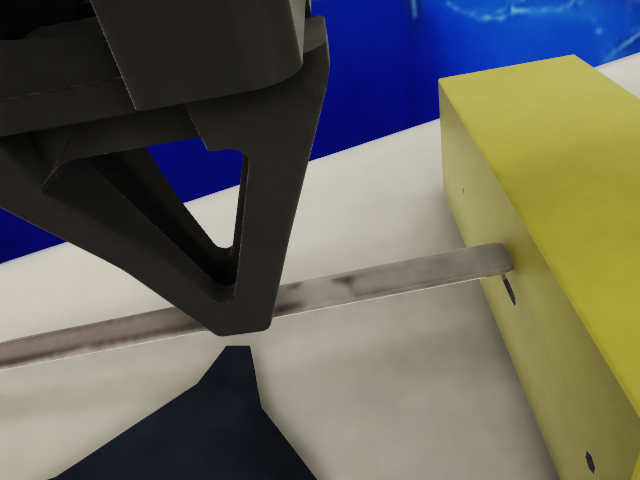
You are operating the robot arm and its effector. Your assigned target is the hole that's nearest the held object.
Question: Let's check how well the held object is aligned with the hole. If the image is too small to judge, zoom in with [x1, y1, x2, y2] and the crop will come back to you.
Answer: [330, 150, 570, 390]
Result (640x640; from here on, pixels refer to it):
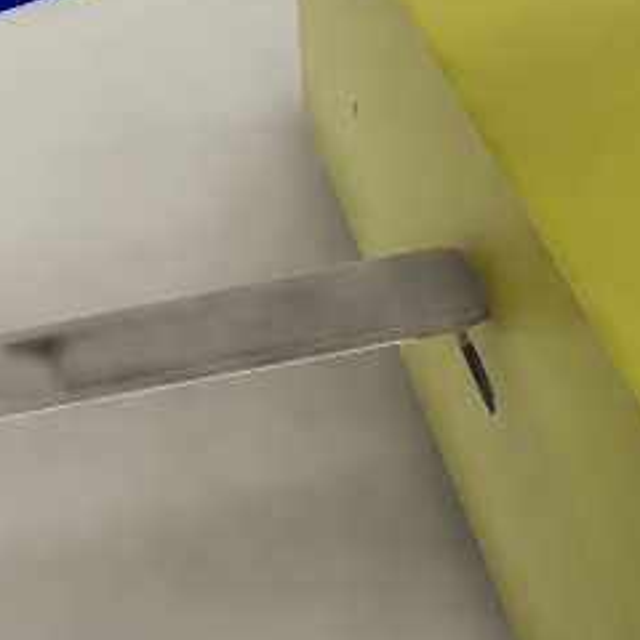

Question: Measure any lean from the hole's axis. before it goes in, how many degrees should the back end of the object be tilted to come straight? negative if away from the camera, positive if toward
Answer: +3°

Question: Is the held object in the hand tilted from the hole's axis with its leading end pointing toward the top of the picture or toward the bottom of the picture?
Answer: Up

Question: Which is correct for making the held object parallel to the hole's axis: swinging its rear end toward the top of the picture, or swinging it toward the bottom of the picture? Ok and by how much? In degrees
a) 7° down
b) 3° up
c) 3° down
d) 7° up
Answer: b

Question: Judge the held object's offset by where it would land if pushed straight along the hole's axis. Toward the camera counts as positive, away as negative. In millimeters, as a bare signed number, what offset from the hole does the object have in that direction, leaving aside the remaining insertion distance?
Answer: 7.0

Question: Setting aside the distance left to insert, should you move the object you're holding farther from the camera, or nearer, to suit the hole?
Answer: Farther

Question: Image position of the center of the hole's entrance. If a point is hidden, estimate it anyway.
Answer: (473, 362)

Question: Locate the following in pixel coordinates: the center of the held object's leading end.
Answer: (474, 281)

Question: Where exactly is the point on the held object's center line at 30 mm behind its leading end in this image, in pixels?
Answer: (157, 344)

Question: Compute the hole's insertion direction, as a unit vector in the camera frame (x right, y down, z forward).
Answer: [0.98, -0.15, -0.10]

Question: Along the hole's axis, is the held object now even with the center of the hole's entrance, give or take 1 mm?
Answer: Yes

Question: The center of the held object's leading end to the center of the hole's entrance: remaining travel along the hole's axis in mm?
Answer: 0.3 mm

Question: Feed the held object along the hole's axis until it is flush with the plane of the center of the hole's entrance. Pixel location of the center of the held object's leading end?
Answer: (478, 281)
